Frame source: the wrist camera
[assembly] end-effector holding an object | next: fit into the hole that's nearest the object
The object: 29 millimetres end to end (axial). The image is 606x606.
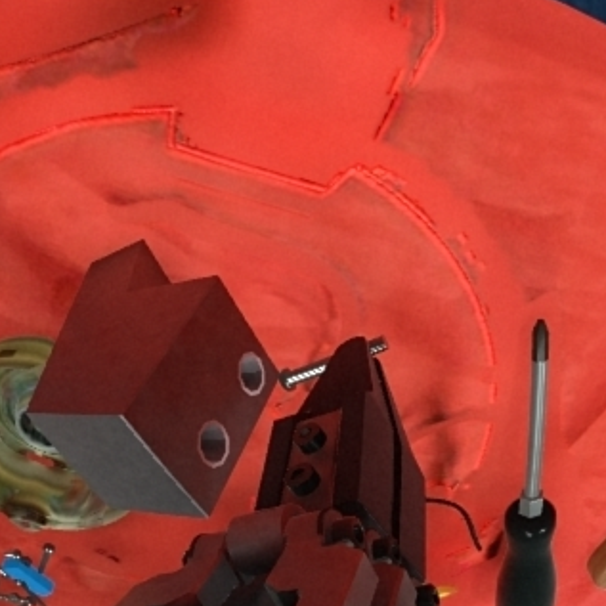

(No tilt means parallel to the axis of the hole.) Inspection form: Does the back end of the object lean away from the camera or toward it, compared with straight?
The back end leans 10° away from the camera.
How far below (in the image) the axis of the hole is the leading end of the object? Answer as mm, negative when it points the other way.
2.9
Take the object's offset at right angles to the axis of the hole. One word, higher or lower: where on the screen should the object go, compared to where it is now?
higher
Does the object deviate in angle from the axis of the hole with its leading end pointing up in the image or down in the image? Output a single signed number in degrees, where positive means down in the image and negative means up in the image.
13
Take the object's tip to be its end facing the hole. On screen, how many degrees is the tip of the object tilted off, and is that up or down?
13°, down
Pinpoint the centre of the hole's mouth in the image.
x=251, y=373
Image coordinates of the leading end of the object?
x=282, y=382
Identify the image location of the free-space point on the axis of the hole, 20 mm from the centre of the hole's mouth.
x=317, y=366
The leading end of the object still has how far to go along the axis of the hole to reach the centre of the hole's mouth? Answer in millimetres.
9.1 mm
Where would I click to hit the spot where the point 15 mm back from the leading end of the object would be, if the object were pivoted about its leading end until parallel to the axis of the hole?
x=333, y=376
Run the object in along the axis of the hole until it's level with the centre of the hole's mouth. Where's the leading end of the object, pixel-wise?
x=253, y=384
